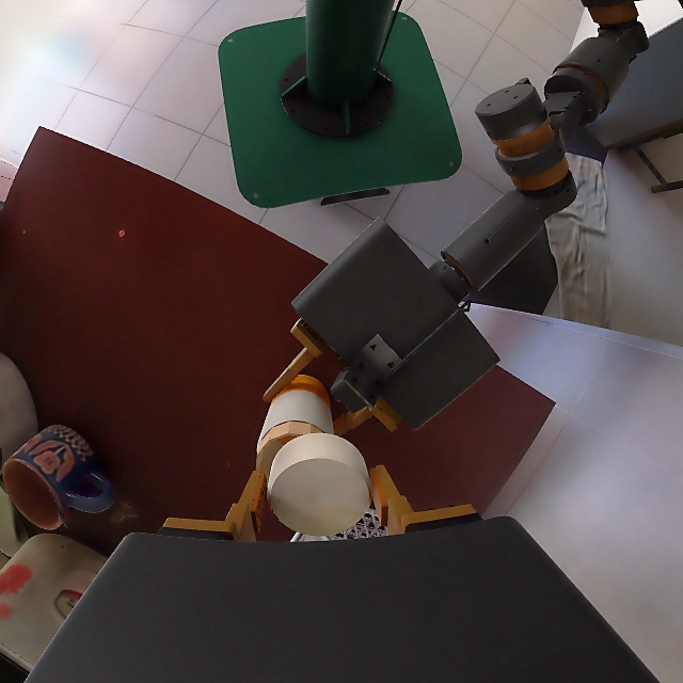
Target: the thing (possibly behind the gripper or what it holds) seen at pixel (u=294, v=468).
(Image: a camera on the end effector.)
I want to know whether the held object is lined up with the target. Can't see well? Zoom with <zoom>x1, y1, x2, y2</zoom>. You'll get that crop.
<zoom>230, 350, 440, 560</zoom>
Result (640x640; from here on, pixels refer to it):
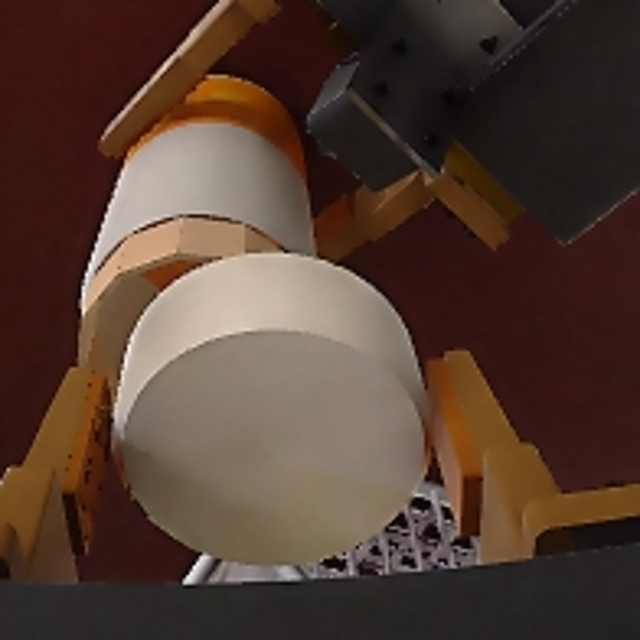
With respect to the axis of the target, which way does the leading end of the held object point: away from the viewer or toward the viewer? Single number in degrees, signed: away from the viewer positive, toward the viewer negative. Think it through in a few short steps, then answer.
If it were straight, the held object would be seen about 31° from end-on
It's seen about 32° from end-on
Its back end leans 32 - 31 = 1° away from the viewer, so its leading end points toward the viewer
Final answer: -1
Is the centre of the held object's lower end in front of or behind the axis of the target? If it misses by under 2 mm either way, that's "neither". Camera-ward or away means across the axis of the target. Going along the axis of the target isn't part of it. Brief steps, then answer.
Leading end at (270, 381), target at (197, 361)
Gap along the axis ≈ 19.4 mm
Pushed straight on, it lands at (268, 330)
Its miss has a component of 34.5 px toward the viewer
Scale that way ≈ 4.41 px/mm
Offset = 34.5 / 4.41 = 7.8 mm
Final answer: In front
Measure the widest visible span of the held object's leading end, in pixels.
291 px
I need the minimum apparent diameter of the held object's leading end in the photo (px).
241 px
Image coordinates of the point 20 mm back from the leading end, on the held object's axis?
(272, 446)
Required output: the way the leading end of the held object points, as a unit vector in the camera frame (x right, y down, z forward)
[-0.07, -0.18, 0.98]
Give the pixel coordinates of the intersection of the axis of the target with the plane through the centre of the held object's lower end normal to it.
(192, 415)
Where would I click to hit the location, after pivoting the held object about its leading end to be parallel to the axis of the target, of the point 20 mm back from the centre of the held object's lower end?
(272, 445)
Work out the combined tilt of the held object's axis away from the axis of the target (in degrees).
1 degree
